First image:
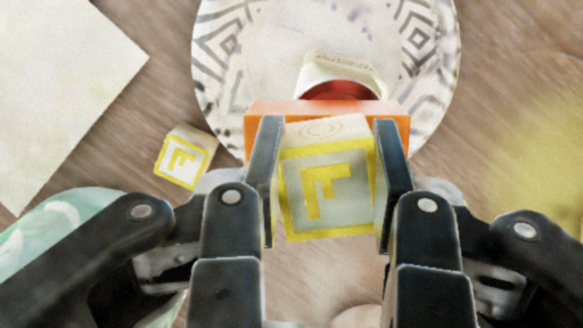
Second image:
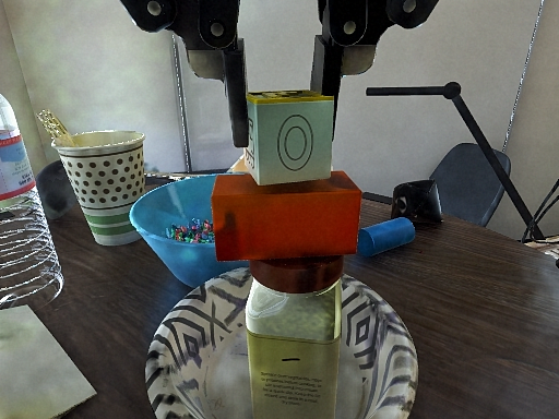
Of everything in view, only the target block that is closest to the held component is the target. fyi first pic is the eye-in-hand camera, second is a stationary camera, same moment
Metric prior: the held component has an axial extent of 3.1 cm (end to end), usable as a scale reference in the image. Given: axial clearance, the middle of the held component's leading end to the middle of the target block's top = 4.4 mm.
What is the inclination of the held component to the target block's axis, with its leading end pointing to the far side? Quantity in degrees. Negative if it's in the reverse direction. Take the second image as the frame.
1
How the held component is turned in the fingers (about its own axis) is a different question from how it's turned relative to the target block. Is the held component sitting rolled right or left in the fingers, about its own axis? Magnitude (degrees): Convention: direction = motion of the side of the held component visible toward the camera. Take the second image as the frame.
11 deg right
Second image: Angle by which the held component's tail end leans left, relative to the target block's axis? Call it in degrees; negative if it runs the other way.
1
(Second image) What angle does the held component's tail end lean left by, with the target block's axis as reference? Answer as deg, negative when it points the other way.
1
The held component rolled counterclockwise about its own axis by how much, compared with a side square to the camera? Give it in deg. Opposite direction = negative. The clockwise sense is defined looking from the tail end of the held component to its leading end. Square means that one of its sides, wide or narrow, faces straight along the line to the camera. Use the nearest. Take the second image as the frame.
15
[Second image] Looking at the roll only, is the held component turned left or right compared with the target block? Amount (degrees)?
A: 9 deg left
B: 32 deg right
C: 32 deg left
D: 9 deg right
D
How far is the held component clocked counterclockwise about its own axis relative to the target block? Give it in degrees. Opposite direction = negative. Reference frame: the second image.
9
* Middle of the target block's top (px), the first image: (325, 154)
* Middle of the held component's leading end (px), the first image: (326, 157)
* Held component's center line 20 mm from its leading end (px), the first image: (327, 178)
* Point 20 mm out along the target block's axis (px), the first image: (327, 173)
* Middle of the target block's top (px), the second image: (284, 181)
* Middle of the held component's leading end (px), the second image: (284, 171)
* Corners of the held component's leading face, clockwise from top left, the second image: (244, 165), (306, 159), (331, 178), (257, 186)
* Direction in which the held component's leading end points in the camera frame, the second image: [0.02, 0.92, 0.40]
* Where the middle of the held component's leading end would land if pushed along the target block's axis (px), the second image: (284, 181)
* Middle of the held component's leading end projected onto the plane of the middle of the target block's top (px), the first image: (326, 153)
